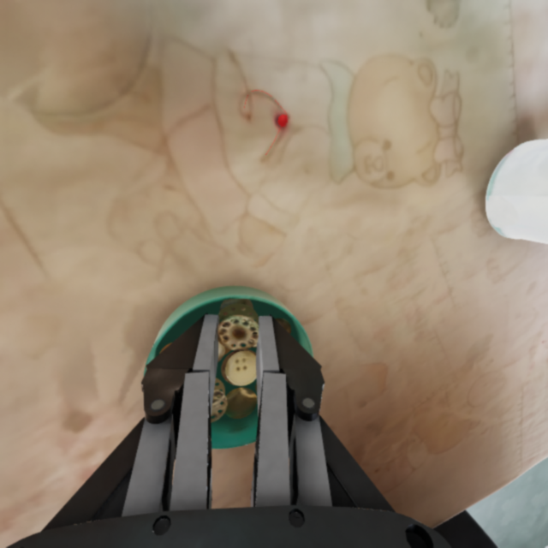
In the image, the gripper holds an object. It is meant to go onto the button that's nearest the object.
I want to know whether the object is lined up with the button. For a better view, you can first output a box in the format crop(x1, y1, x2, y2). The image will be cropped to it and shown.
crop(190, 270, 290, 370)
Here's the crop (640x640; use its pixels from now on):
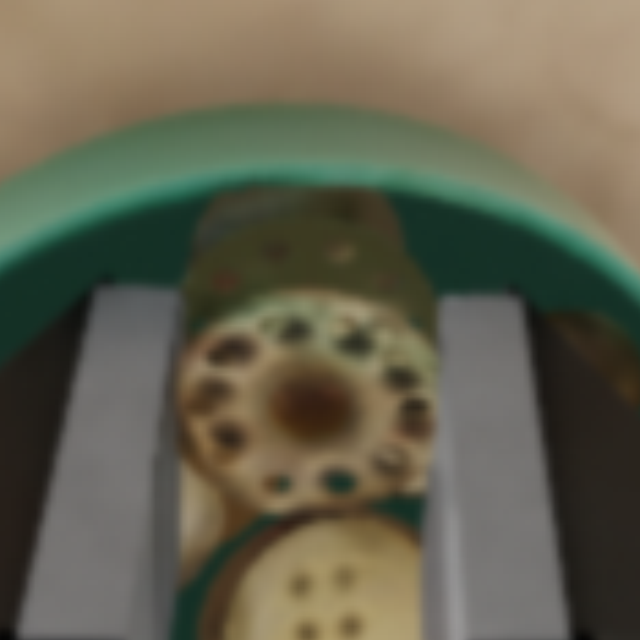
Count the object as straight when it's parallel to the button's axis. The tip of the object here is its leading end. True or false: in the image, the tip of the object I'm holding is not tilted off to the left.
True
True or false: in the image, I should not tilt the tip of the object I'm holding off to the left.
False
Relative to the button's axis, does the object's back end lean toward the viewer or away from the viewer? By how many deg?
9° away
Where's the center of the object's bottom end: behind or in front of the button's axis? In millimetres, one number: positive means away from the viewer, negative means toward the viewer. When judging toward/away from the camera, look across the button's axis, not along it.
1.6
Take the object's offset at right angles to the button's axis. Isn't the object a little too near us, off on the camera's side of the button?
No
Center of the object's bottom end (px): [307, 324]
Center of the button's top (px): [299, 266]
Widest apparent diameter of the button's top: 220 px
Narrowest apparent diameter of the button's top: 201 px
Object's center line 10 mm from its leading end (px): [304, 404]
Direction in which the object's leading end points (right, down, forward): [-0.08, -0.44, 0.89]
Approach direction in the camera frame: [-0.25, -0.24, 0.94]
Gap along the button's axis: 7.9 mm
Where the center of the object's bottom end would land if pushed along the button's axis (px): [294, 288]
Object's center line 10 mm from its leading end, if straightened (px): [326, 377]
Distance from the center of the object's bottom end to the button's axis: 1.9 mm
